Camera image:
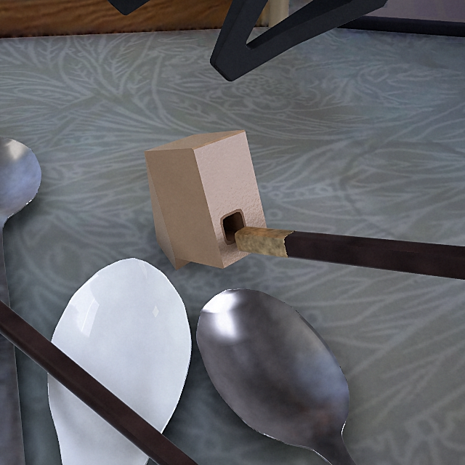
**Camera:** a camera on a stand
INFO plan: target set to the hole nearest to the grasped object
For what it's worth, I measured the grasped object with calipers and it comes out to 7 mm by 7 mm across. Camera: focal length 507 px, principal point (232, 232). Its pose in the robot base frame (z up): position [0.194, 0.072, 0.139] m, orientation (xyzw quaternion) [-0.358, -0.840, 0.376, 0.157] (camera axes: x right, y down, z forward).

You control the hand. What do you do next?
Tilt the grasped object's rear end 2.7 degrees towards the camera, pivoting on its leading end. Move the grasped object 3.5 mm up in the image and 2.3 mm towards the camera. Then slide it straight in.
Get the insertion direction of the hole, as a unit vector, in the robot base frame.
[0.00, -0.90, -0.44]
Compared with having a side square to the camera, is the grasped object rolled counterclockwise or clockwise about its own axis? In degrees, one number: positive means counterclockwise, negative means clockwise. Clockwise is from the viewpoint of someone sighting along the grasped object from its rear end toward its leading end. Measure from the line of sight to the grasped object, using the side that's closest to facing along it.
28.2
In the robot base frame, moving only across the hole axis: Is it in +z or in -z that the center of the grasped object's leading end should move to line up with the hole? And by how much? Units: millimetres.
+z, 3.8 mm
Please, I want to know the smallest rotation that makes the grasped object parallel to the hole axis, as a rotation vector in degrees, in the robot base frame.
[0, 1, -3]
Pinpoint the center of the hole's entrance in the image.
(234, 226)
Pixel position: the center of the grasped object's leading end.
(241, 238)
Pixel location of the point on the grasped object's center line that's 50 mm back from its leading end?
(376, 253)
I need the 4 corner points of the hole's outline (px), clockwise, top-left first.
(221, 219), (240, 210), (246, 233), (227, 243)
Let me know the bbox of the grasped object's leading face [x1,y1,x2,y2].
[231, 224, 250, 252]
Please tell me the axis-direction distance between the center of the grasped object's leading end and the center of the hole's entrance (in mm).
1.8 mm
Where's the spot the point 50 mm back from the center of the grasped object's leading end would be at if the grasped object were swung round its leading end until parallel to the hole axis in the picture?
(370, 257)
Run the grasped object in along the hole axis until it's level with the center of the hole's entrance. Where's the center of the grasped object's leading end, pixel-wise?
(237, 237)
